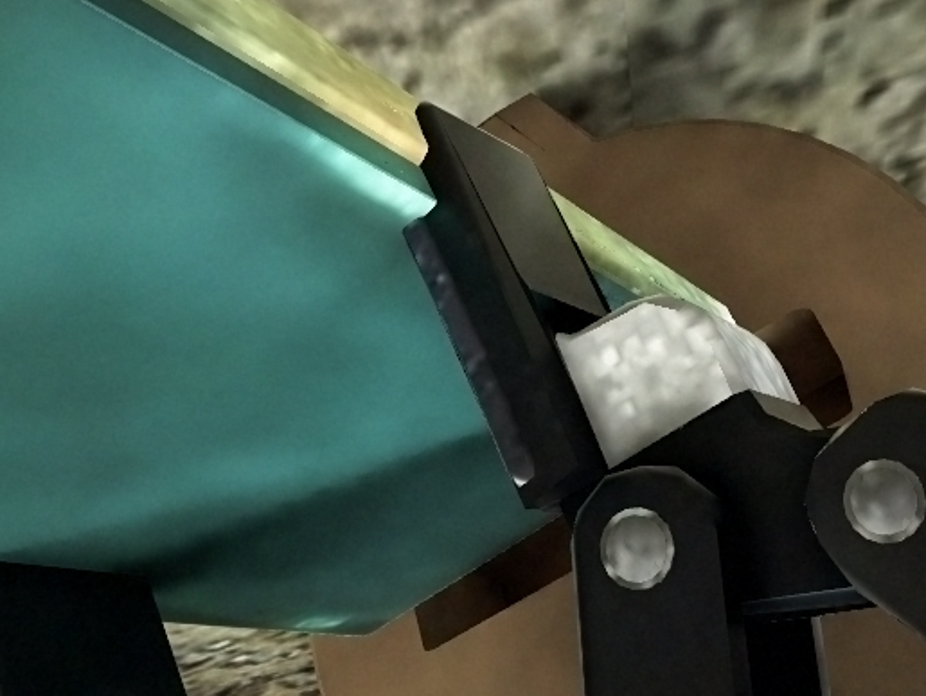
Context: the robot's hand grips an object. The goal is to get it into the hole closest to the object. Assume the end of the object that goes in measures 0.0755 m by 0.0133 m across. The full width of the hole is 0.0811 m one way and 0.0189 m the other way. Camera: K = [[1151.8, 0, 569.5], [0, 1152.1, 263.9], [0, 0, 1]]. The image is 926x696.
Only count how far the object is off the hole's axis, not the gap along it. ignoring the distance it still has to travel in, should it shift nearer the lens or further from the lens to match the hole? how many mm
nearer the lens, 2.6 mm
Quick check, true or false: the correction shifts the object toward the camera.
True
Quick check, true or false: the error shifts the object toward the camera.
False
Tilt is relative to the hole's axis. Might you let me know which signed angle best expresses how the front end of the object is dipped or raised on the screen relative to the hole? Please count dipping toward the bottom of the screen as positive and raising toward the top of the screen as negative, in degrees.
-3°
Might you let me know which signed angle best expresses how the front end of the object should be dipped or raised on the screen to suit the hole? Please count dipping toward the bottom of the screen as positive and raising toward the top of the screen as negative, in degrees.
+3°
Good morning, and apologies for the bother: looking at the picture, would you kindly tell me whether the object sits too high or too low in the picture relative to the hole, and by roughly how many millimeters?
Too low, by 3.6 mm
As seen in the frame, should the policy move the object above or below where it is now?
Above
